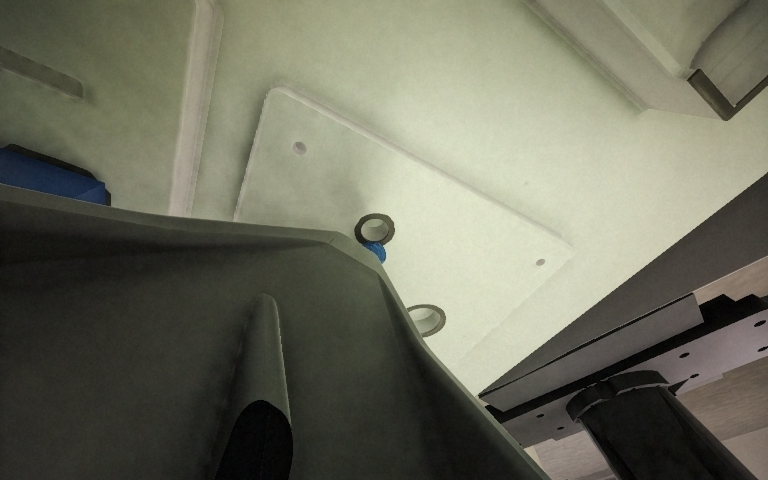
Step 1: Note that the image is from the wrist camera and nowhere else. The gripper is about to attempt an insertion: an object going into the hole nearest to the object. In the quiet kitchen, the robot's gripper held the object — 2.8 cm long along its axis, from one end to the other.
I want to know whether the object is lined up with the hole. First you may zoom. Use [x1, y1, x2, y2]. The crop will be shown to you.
[330, 190, 430, 290]
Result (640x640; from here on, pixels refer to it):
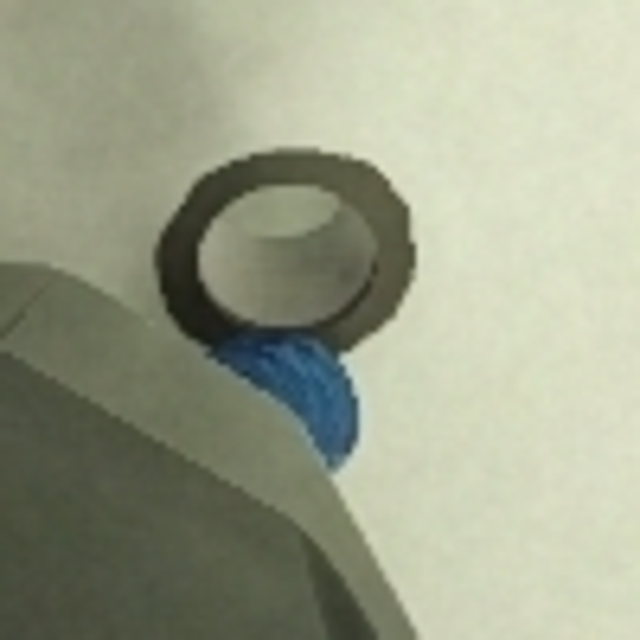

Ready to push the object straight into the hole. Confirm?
No. Tilt the object's back end 20° right and 26° away from the camera, pivoting on its leading end. Shift the object 1.2 mm right and 5.6 mm toward the camera. Then guide it straight in.

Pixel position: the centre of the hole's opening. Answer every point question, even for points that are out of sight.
(288, 263)

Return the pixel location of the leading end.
(278, 411)

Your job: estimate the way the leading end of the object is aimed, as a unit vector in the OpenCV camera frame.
[0.29, -0.16, 0.94]

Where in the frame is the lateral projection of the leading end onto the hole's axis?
(293, 314)

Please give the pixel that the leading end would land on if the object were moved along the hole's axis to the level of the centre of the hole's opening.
(274, 358)
